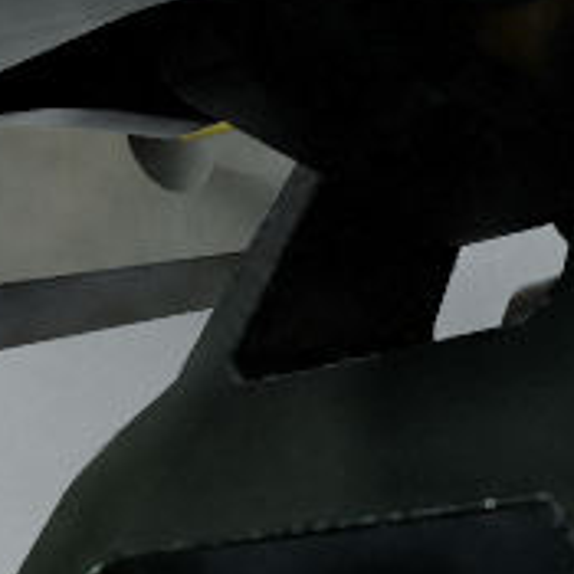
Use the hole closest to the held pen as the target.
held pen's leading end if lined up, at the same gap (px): (202, 113)
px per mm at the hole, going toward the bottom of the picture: 8.5
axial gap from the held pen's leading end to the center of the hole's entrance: 4.8 mm
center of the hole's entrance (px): (172, 128)
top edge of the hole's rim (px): (148, 69)
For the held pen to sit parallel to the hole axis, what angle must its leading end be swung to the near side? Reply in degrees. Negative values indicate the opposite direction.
1
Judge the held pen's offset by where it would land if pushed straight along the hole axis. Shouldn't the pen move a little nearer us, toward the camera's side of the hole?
No
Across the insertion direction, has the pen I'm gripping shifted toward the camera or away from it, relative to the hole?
It has shifted toward the camera.
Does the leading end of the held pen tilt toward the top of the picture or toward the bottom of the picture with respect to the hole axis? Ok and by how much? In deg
0°
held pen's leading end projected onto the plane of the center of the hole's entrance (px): (149, 139)
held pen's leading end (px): (180, 124)
